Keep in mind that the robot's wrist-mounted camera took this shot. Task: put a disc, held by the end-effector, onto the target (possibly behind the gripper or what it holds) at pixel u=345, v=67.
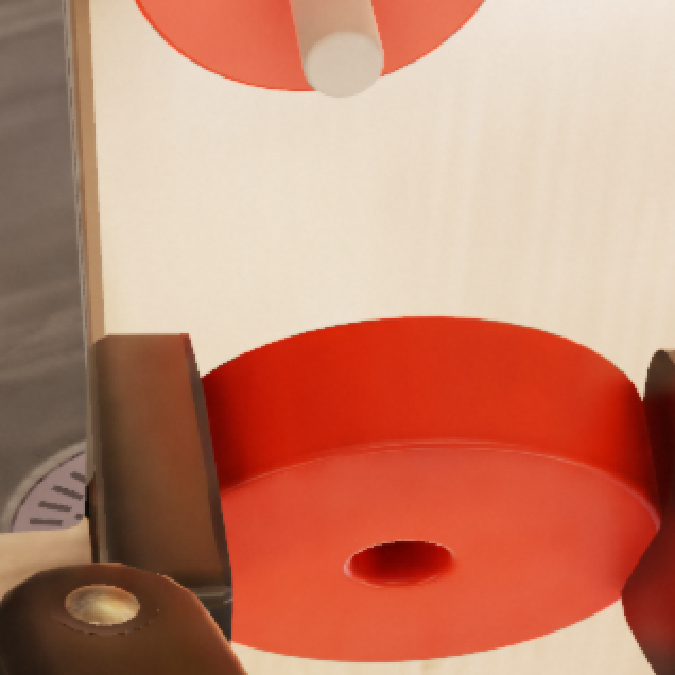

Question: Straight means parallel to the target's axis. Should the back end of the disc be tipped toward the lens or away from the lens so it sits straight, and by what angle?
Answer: Toward the lens, 16.3°
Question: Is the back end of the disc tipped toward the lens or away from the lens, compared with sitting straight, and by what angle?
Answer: Away from the lens, 16.3°
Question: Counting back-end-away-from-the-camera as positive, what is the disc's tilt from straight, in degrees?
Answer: 16.3 degrees
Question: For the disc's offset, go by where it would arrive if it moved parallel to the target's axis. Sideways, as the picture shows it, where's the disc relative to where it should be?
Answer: Too far left
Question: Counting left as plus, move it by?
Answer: -2.5 mm
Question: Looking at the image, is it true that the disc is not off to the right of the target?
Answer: Yes
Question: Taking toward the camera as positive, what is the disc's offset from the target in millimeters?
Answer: -8.9 mm
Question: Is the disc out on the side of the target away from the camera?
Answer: Yes
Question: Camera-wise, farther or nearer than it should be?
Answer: Farther
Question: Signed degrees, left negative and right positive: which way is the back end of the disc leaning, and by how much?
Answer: -5.7°
